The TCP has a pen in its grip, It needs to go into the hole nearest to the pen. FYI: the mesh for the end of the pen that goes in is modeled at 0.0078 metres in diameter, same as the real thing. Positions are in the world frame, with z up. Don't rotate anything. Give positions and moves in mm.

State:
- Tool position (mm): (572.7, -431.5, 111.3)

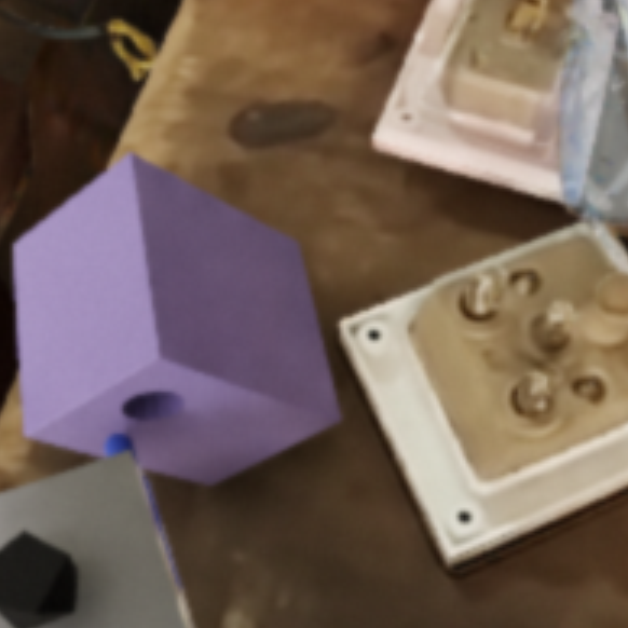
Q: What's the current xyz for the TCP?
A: (572.7, -431.5, 111.3)
